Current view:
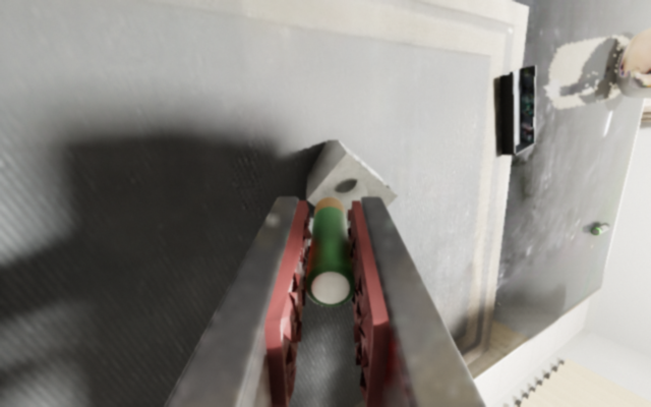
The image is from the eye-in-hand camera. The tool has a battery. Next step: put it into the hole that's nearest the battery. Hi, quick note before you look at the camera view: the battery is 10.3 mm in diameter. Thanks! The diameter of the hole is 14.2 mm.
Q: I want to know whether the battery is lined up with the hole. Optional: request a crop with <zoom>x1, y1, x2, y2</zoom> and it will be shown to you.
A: <zoom>240, 130, 380, 270</zoom>
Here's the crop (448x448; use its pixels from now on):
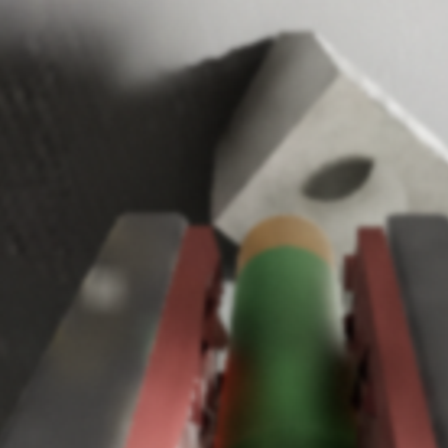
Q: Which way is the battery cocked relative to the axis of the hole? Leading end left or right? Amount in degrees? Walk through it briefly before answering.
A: Leading end at (286, 254)
30 mm back along its center line: (287, 392)
If it were straight, that would be at (309, 391)
The difference has a component of 20.9 px left
At about 12.83 px/mm, that's 20.9 / 12.83 = 1.6 mm
Its tail end leans asin(1.6 / 30) = 3° that way, so its leading end points right
Answer: 3° right
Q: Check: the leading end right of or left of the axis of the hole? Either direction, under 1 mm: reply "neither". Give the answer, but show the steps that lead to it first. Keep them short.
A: Leading end at (286, 254), hole at (351, 210)
Gap along the axis ≈ 14.6 mm
Pushed straight in, it lands at (279, 212)
Its miss has a component of 69.4 px left
Scale that way ≈ 8.04 px/mm
Offset = 69.4 / 8.04 = 8.6 mm
Answer: Left
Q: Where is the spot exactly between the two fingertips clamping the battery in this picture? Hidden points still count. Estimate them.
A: (284, 316)
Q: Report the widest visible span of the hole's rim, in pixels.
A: 114
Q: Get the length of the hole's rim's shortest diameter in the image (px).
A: 107
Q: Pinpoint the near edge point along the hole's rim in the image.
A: (336, 157)
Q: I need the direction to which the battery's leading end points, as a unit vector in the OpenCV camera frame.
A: [0.01, -0.34, 0.94]
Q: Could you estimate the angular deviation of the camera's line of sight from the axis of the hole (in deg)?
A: 19
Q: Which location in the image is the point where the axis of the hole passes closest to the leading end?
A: (367, 252)
